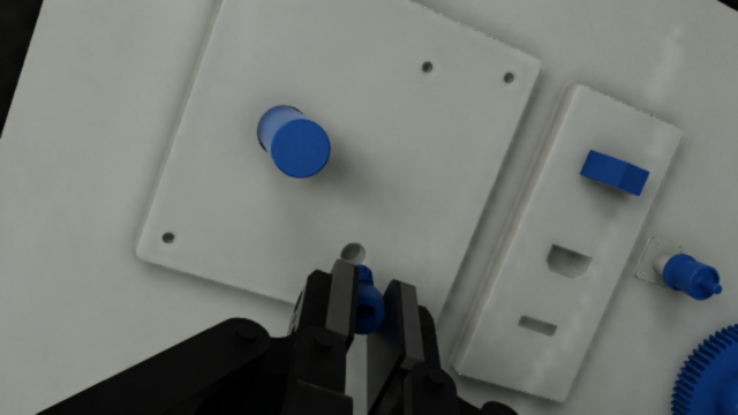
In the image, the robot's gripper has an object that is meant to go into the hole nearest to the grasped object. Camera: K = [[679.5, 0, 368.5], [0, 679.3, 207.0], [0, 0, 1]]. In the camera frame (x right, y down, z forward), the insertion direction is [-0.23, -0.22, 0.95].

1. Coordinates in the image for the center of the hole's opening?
[353, 255]

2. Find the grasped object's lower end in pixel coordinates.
[359, 275]

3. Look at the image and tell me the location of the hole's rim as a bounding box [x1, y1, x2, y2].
[341, 243, 365, 267]

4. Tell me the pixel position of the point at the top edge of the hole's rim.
[353, 243]

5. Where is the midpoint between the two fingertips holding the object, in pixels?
[363, 309]

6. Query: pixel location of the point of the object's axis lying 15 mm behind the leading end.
[361, 295]

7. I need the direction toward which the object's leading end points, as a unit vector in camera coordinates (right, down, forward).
[-0.05, -0.32, 0.95]

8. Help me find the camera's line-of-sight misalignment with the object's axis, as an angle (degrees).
24 degrees

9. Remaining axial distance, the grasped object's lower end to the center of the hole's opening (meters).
0.0167 m

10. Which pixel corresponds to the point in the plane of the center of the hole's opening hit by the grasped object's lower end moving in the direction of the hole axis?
[349, 260]

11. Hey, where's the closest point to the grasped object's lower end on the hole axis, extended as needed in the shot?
[364, 270]

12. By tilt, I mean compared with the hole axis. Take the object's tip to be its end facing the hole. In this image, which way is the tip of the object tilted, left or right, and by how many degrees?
Right, 10 degrees

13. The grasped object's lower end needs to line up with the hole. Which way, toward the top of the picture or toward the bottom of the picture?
Up

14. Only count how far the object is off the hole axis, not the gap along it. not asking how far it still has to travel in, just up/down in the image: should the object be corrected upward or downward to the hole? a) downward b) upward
b

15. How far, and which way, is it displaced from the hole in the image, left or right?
1.5 mm left

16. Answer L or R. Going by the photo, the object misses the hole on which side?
L

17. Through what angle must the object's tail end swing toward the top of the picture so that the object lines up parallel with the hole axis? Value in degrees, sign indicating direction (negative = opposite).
5

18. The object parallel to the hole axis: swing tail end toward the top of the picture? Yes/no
Yes
